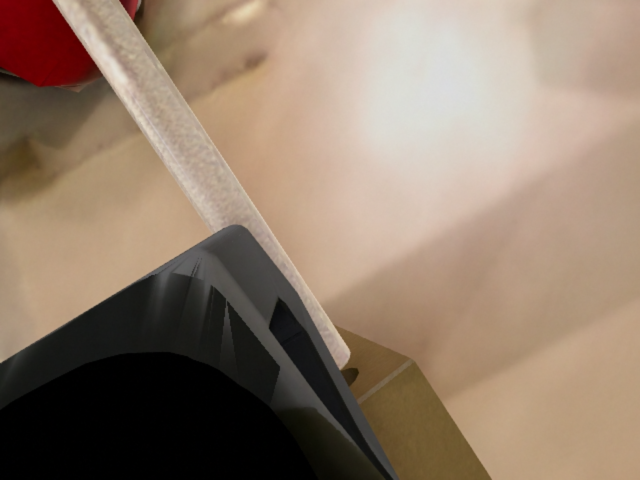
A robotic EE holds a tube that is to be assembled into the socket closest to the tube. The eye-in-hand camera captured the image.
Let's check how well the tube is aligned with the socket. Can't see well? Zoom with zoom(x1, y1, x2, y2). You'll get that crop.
zoom(280, 320, 380, 420)
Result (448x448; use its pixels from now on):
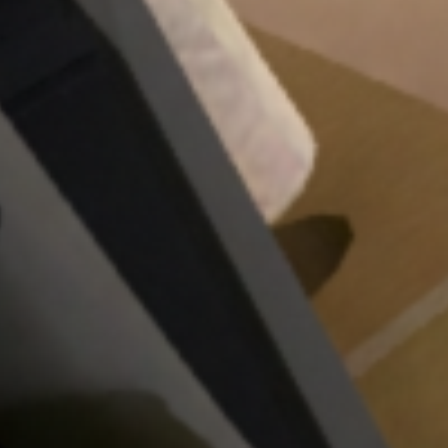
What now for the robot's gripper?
Swing the tube's back end 5° away from the camera, pivoting on its leading end. Move the tube 1.6 mm left and 3.1 mm towards the camera. Then guide it straight in.
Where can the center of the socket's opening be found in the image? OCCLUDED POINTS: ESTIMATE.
(235, 300)
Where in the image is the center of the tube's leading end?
(233, 208)
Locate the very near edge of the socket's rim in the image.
(261, 340)
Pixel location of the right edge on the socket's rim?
(350, 220)
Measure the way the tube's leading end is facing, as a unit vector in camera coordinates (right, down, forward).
[0.53, 0.82, 0.23]
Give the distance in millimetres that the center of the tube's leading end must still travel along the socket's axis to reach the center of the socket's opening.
1.5 mm
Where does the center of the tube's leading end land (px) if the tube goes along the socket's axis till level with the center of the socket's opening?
(258, 246)
